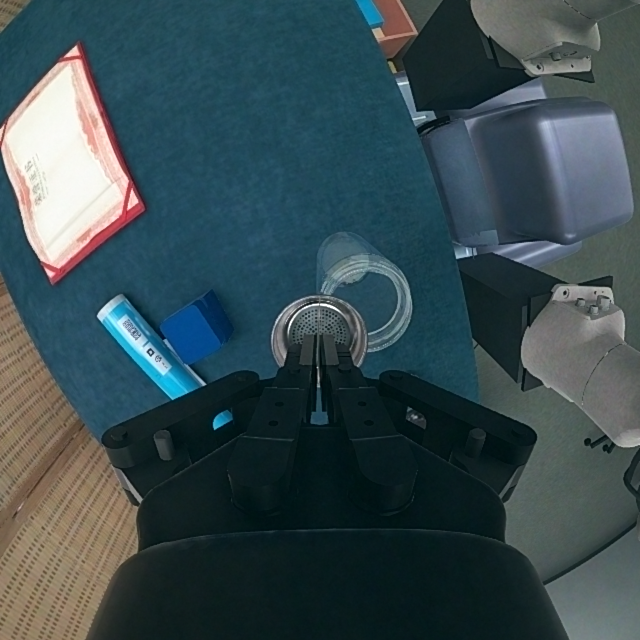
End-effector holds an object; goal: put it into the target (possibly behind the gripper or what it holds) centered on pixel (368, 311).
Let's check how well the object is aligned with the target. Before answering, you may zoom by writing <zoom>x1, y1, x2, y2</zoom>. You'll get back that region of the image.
<zoom>190, 210, 520, 540</zoom>
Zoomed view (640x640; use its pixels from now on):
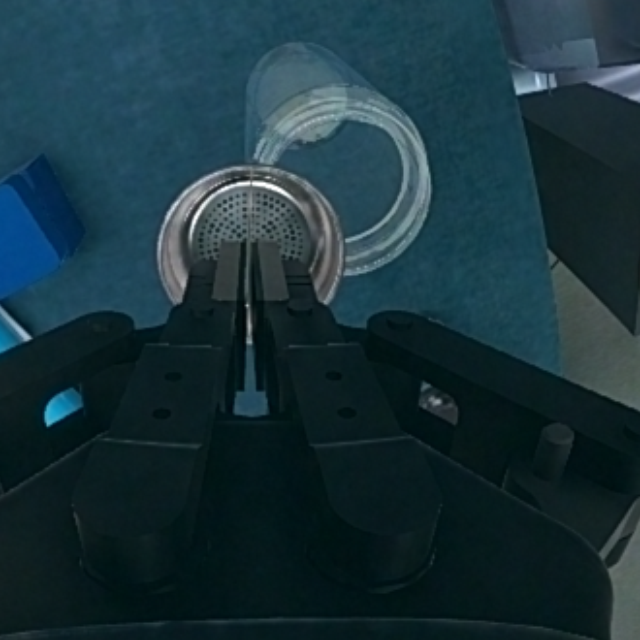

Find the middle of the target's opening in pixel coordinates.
(346, 197)

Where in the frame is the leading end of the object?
(250, 243)

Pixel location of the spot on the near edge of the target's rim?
(330, 122)

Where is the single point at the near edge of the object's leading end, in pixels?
(231, 173)

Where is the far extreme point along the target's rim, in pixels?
(360, 266)

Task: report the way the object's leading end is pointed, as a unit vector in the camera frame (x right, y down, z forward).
[-0.02, -0.22, 0.97]

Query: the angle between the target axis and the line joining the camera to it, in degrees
22.1

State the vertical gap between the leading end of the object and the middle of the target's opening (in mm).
24.0

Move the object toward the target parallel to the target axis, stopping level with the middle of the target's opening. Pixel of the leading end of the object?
(249, 213)

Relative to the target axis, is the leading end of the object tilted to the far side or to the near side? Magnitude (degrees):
8.2° to the far side

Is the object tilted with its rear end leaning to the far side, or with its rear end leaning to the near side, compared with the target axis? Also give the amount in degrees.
8.2° to the near side
